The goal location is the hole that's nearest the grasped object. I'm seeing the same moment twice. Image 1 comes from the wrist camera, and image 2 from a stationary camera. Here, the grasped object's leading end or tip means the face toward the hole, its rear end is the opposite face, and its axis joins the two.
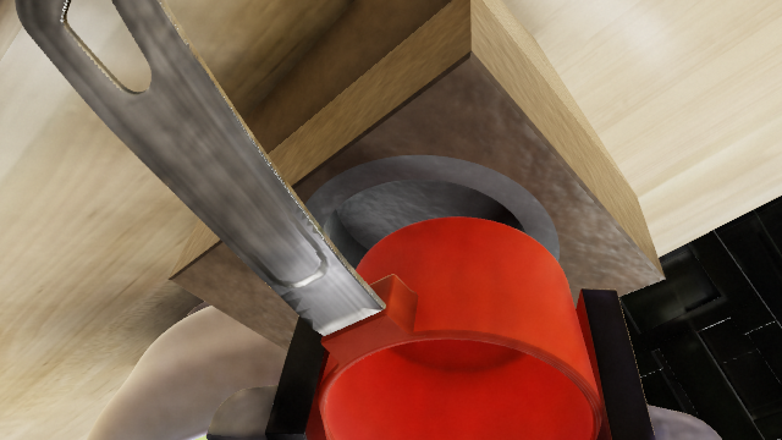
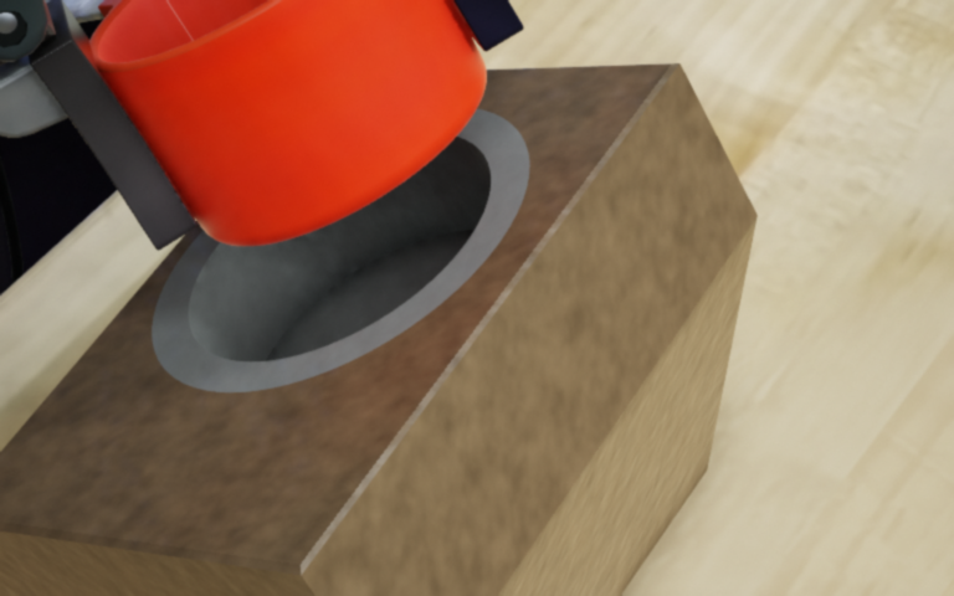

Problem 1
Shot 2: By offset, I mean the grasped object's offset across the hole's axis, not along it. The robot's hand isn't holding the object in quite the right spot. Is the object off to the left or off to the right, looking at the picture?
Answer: It's off to the right.

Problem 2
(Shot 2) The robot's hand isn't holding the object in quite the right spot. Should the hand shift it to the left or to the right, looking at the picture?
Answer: It should shift it to the left.

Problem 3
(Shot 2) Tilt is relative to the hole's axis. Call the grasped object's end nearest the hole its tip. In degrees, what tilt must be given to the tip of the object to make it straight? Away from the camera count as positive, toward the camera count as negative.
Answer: +8.0°

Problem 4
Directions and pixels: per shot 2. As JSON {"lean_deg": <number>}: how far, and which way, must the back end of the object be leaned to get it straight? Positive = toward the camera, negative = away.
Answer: {"lean_deg": 8.0}

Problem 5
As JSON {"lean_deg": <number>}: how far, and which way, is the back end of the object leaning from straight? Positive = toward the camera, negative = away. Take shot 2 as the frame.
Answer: {"lean_deg": -8.0}
